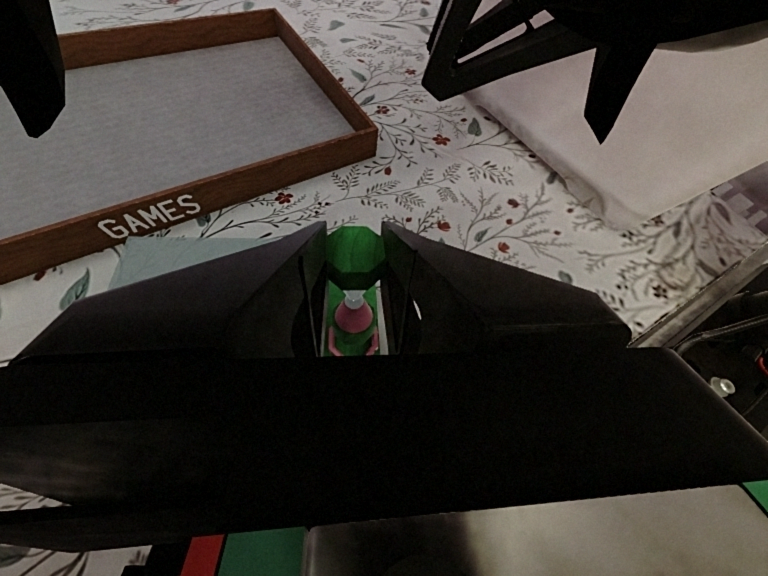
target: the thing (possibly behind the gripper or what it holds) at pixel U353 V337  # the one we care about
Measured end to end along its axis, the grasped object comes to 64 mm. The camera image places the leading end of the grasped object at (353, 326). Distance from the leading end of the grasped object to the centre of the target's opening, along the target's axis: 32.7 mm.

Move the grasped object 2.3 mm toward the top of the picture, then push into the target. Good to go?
Not yet. Tilt the grasped object's top 8° toward the bottom of the picture, pivoting on its leading end. Then make that move, and push it straight in.
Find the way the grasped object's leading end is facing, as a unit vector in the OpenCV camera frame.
[-0.10, 0.55, 0.83]
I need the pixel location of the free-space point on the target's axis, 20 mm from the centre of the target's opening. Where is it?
(353, 328)
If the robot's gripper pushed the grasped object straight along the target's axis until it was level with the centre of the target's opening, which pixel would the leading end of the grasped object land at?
(353, 340)
